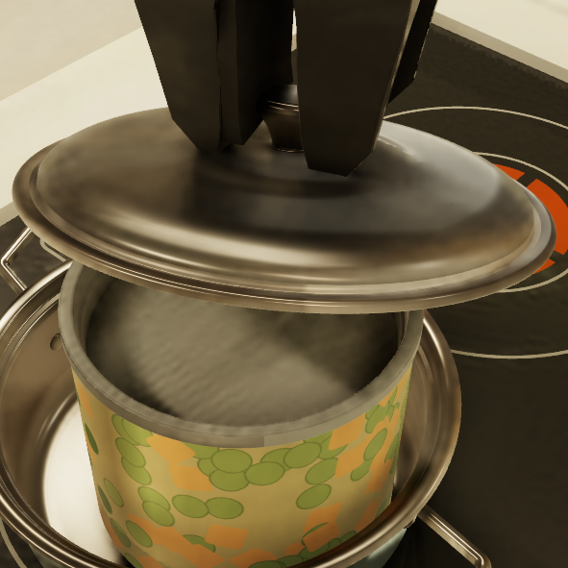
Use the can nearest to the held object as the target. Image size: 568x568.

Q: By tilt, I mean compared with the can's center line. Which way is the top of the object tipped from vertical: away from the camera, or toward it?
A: away
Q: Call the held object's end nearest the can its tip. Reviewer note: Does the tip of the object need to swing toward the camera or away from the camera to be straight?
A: The tip needs to swing 19° away from the camera.
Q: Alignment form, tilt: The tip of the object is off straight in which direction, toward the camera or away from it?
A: The tip is off straight by 19° toward the camera.
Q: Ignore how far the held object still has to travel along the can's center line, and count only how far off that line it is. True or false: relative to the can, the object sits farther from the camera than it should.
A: True
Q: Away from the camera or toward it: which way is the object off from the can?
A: away
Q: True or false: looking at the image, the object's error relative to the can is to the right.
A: True
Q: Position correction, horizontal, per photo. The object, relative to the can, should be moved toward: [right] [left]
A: Left
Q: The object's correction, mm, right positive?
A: -7.8 mm
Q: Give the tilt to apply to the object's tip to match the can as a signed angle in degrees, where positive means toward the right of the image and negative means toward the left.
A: +4°
